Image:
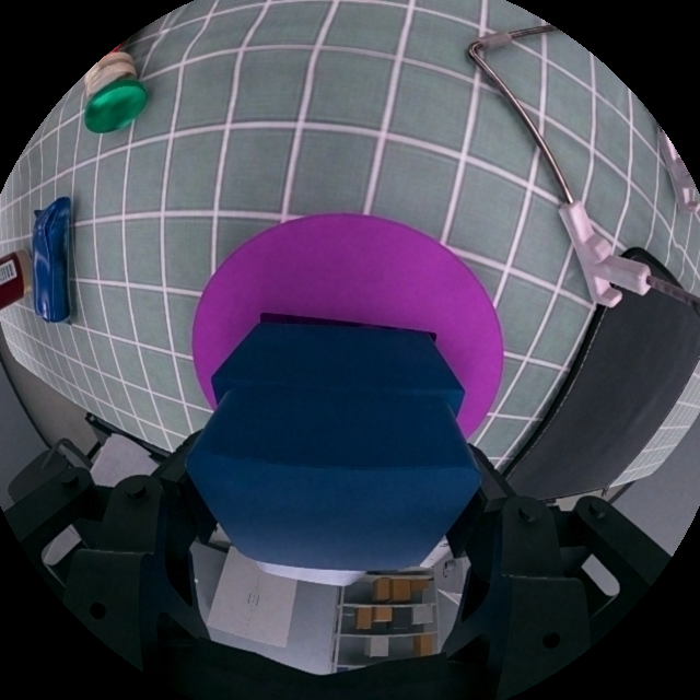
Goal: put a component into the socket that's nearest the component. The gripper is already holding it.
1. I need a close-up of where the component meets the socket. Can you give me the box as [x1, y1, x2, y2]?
[170, 270, 540, 640]
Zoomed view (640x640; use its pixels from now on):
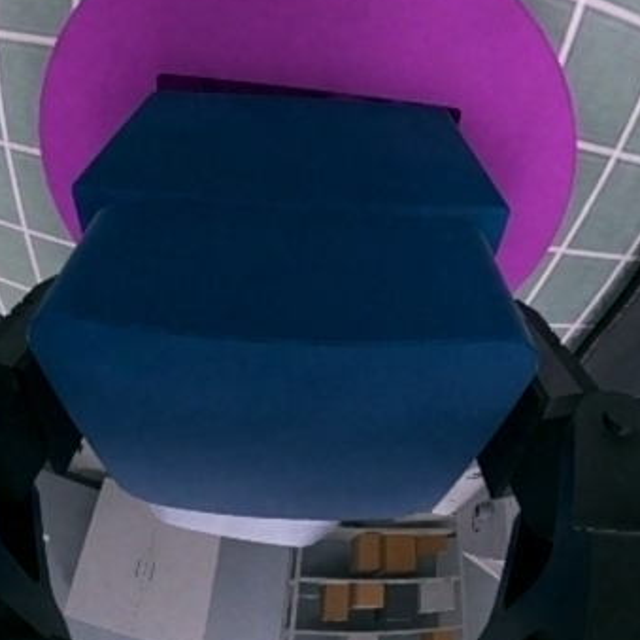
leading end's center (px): [291, 223]
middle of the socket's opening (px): [295, 214]
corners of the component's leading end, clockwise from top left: [148, 90], [446, 106], [399, 315], [176, 303]
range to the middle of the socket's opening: 11.3 cm
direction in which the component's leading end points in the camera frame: [0.00, -0.43, 0.90]
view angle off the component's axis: 36 degrees
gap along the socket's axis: 4.6 mm
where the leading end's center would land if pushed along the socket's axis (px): [293, 210]
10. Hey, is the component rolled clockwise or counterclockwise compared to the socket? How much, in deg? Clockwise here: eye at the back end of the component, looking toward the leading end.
2 degrees counterclockwise
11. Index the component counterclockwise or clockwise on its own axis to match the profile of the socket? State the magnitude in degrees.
2 degrees clockwise
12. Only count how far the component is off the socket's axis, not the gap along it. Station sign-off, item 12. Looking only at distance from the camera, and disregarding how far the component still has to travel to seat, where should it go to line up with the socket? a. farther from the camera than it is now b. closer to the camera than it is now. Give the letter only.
a
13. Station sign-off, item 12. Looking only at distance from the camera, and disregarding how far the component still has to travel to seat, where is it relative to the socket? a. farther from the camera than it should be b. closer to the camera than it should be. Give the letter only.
b
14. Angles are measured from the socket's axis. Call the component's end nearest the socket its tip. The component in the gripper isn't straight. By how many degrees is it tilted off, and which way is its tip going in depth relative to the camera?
4°, tip away from the camera
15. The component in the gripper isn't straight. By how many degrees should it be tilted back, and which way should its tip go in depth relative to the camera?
4°, tip toward the camera
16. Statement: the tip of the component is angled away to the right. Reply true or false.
false
